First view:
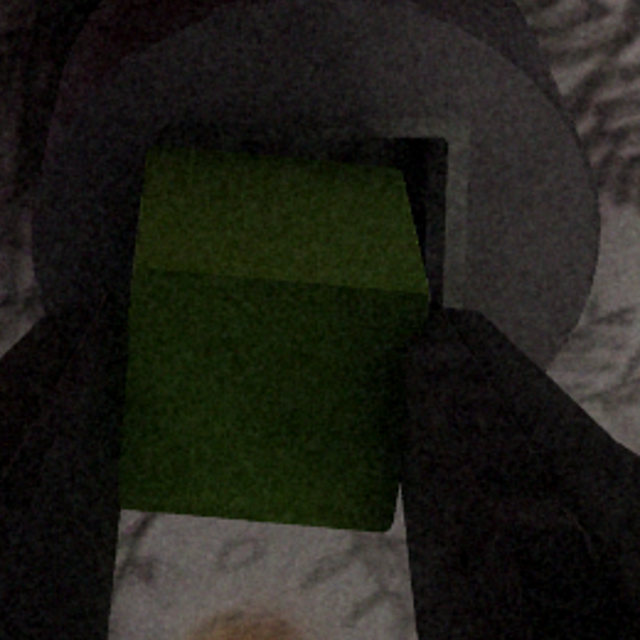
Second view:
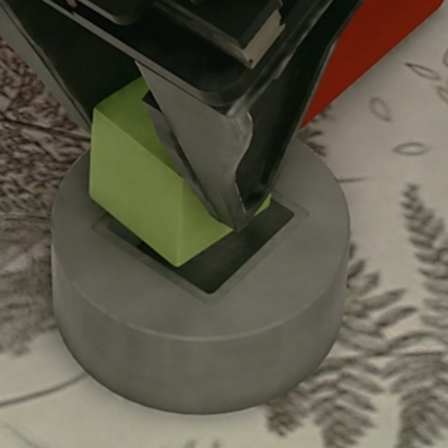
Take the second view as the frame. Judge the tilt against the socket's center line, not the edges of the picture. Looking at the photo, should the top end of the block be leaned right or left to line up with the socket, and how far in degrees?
Left, 2.1°
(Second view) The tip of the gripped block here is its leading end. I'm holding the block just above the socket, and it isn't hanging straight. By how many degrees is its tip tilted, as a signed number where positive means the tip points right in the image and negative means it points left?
-2.1°
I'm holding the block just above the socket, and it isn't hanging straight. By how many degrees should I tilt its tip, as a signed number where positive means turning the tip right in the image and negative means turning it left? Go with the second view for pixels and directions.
2.1°
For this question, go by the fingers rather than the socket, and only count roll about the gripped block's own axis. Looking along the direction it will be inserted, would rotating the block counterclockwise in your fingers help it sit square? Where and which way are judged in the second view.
Yes
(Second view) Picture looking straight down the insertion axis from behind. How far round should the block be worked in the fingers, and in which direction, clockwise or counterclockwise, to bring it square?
6.2° counterclockwise
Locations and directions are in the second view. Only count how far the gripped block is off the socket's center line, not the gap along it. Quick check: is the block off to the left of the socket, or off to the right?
It's off to the left.
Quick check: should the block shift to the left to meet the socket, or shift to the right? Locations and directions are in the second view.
It should shift to the right.
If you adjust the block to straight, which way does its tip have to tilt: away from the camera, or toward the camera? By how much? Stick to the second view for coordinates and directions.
Away from the camera, 3.1 degrees
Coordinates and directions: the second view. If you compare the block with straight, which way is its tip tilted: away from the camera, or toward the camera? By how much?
Toward the camera, 3.1 degrees
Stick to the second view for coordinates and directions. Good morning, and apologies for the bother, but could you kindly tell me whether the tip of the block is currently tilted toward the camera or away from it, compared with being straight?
Toward
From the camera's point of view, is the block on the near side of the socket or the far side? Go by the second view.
The far side.
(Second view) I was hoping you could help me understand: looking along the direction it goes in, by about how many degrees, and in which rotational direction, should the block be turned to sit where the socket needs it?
7.3° counterclockwise
